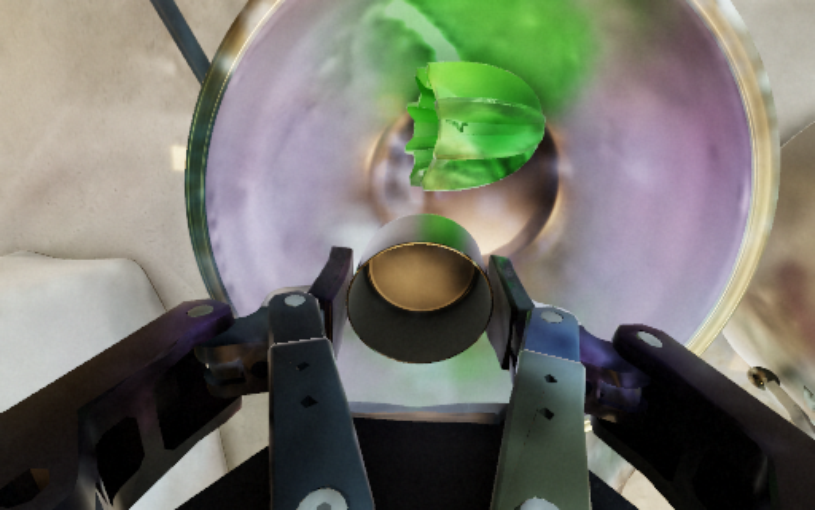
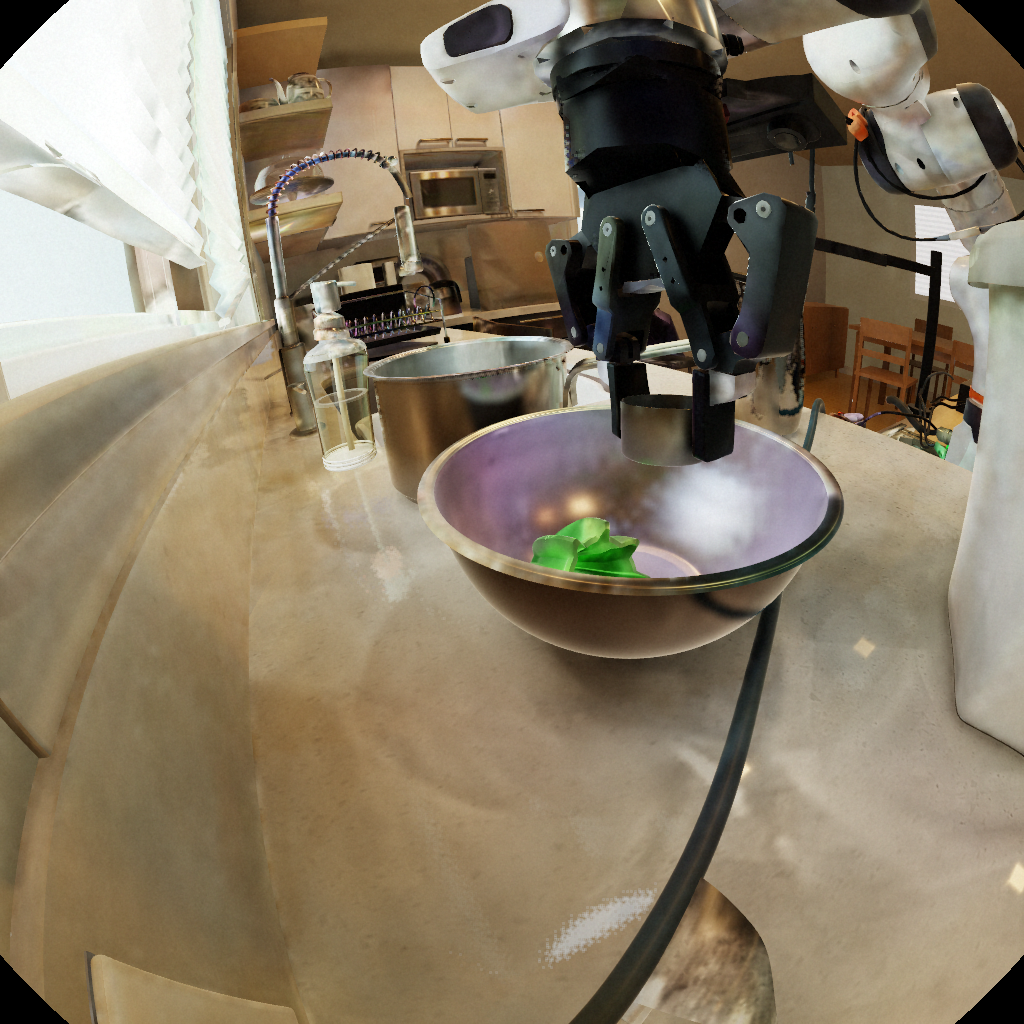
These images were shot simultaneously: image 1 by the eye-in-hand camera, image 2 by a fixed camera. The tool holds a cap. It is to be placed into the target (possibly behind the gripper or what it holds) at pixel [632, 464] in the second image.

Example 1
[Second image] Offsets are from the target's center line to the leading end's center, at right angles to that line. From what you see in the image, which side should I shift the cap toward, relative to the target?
The left
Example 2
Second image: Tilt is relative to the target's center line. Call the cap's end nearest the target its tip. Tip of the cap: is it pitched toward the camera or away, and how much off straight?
Toward, 7°
